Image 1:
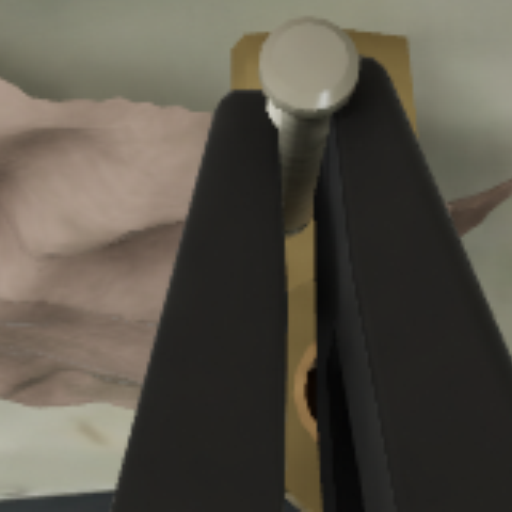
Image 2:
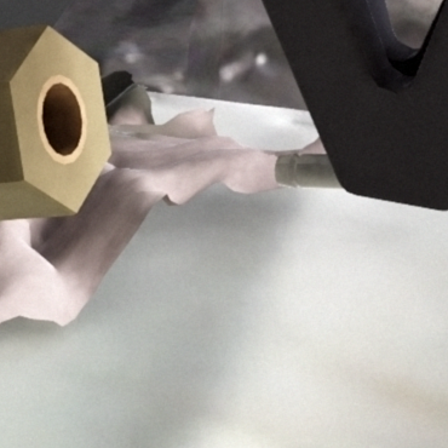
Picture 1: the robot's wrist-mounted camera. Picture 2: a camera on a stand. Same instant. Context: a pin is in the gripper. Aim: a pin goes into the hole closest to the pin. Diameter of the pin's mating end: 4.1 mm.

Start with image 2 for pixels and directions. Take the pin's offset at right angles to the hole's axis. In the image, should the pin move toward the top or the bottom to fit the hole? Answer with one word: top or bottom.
top
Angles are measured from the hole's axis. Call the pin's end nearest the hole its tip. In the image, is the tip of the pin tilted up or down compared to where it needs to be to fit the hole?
up
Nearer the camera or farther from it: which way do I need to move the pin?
Nearer the camera.
